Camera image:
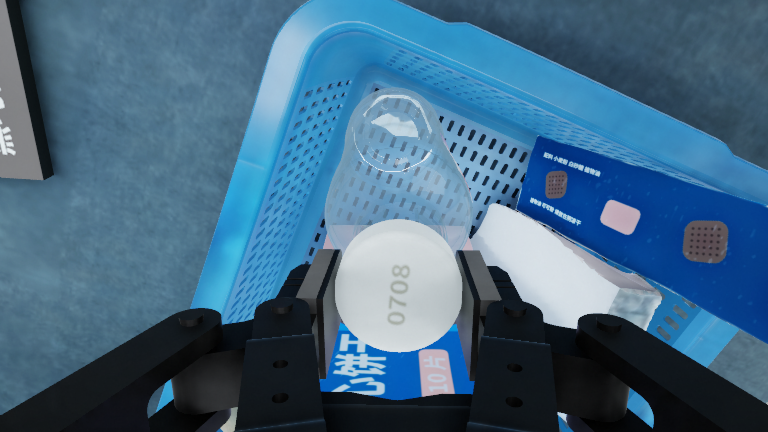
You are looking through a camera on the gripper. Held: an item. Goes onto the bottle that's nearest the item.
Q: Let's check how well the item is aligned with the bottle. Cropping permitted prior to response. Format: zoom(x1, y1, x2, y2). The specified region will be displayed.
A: zoom(250, 140, 470, 360)
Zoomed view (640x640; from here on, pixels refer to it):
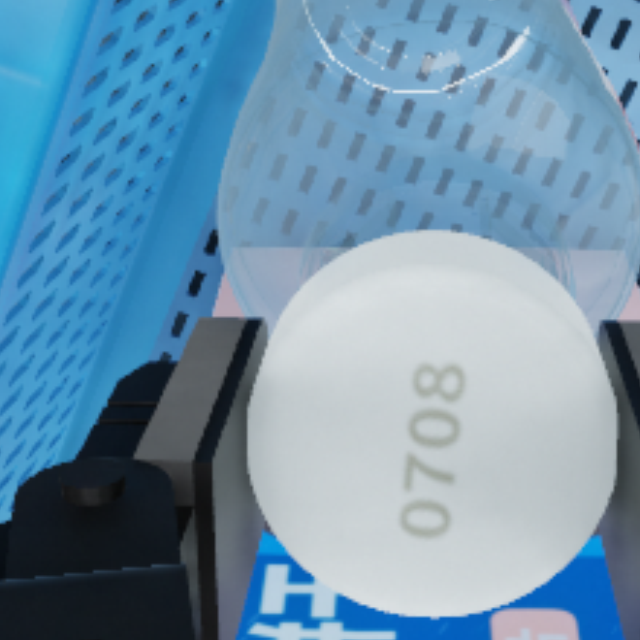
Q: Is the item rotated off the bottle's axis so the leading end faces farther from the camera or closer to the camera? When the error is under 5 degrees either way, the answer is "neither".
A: Farther
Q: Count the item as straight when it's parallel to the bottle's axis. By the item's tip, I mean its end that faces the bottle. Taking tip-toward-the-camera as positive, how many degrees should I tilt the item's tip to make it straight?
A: 9.9 degrees
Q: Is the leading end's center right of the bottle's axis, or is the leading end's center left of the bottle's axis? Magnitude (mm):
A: Left, 0.8 mm
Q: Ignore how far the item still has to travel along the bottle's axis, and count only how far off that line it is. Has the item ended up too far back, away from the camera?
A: No
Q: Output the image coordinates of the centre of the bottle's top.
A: [437, 341]
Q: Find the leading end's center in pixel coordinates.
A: [432, 391]
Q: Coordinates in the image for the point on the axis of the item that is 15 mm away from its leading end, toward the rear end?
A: [432, 445]
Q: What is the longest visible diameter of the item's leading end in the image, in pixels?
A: 339 px
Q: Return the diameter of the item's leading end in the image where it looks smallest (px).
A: 319 px
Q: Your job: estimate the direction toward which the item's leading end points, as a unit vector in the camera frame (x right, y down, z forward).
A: [0.03, -0.24, 0.97]
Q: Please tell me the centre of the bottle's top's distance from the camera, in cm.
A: 17.3 cm
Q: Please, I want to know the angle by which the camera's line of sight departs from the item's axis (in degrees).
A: 20.2 degrees
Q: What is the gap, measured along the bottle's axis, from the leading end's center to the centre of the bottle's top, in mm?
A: 16.1 mm
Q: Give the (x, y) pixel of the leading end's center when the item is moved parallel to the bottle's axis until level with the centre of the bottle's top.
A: [430, 321]
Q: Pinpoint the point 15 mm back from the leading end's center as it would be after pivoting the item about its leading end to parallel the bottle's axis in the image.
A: [434, 470]
